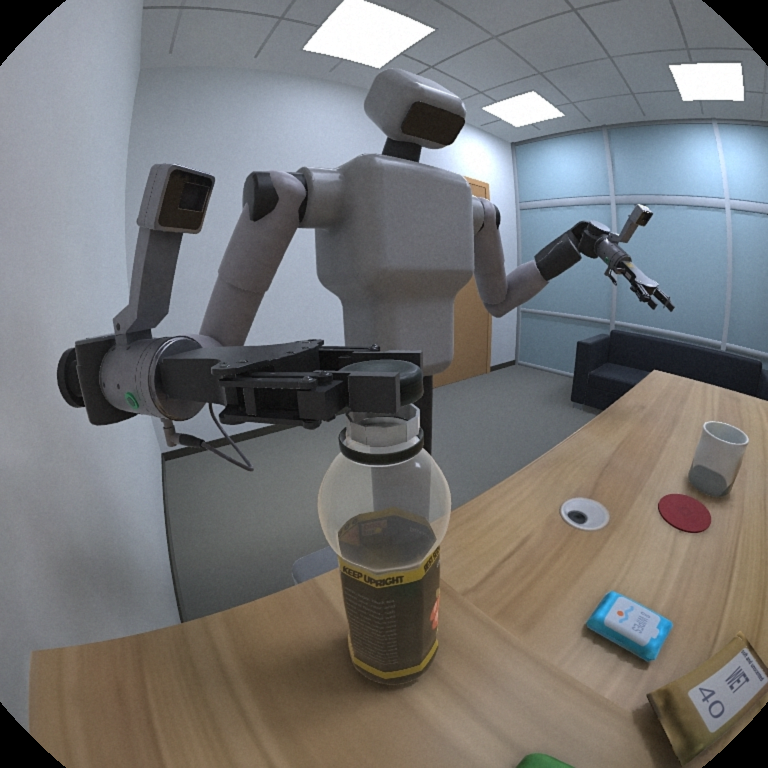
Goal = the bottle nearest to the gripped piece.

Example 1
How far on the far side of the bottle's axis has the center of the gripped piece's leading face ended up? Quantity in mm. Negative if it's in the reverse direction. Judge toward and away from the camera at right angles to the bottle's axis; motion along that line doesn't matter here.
0.9
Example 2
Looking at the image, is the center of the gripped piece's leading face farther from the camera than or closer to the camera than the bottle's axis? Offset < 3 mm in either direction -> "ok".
ok
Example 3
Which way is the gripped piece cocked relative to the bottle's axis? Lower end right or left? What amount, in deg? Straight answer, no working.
1 degree right
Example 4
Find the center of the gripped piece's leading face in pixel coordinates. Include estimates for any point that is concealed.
[379, 394]
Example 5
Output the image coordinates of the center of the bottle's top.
[382, 412]
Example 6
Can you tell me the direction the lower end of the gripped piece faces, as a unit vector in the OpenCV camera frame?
[0.06, 0.96, 0.29]
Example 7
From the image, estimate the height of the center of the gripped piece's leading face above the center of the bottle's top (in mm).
8.5
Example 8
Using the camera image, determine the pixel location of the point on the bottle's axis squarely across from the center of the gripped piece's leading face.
[382, 395]
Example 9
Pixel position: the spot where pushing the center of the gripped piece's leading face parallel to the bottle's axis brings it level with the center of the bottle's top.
[380, 411]
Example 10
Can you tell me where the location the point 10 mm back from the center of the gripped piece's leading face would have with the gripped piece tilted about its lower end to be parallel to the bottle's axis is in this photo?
[378, 374]
